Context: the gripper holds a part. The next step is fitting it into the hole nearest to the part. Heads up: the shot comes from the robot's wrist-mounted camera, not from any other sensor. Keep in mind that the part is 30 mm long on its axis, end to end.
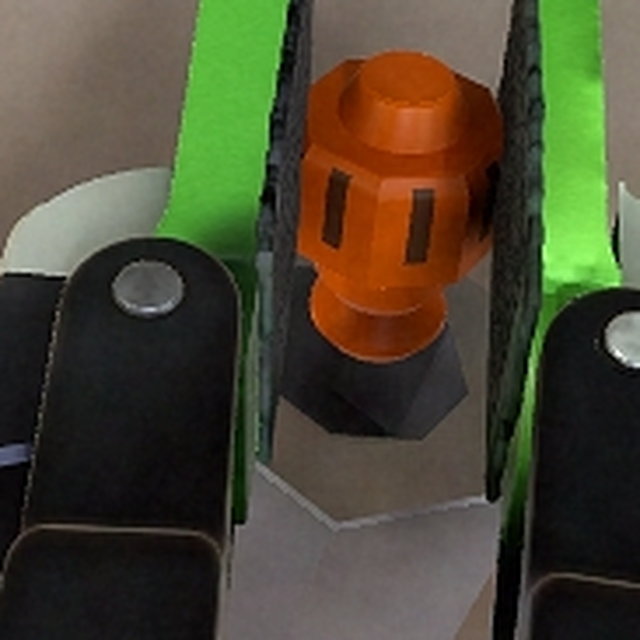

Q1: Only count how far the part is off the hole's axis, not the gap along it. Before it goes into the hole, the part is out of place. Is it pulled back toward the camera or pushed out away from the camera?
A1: Pulled back
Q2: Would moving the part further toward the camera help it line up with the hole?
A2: No
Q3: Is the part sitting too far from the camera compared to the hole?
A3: No
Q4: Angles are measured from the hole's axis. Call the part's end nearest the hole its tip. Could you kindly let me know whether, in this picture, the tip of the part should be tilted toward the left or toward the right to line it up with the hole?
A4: The tip should be tilted toward the left.
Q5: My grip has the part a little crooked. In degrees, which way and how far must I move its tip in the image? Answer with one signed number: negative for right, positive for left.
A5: 12°
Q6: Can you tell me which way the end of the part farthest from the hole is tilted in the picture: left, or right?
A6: Left
